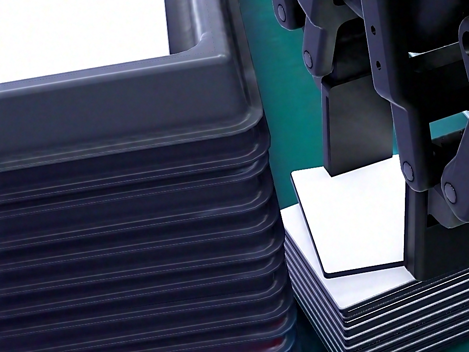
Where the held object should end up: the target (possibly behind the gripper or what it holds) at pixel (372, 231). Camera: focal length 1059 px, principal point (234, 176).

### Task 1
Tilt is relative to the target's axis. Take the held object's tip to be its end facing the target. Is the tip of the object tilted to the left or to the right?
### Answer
The tip is tilted to the left.
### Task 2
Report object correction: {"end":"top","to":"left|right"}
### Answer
{"end":"top","to":"left"}
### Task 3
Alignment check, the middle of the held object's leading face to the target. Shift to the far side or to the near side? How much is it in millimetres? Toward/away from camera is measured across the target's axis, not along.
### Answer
near side, 3.2 mm
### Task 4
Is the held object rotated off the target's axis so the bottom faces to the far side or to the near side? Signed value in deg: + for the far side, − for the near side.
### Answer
-1.0
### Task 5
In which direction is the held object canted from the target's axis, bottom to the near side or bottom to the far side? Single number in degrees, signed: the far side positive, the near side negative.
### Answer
-1.0
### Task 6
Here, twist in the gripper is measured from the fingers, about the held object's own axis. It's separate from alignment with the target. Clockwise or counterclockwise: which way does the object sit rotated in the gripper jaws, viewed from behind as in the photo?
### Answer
Clockwise
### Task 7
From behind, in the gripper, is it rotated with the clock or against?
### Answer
with
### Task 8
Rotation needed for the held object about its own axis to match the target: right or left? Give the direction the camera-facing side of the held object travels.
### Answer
right
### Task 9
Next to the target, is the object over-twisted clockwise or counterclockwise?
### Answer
clockwise
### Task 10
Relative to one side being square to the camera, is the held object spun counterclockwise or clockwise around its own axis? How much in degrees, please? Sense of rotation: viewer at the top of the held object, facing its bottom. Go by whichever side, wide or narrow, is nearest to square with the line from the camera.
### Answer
counterclockwise, 16.9°
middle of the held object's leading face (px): (378, 213)
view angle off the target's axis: 46.3°
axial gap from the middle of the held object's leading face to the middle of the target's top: 4.3 mm
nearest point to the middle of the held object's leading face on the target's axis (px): (371, 221)
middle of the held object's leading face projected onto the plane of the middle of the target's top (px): (379, 223)
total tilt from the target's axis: 4.9°
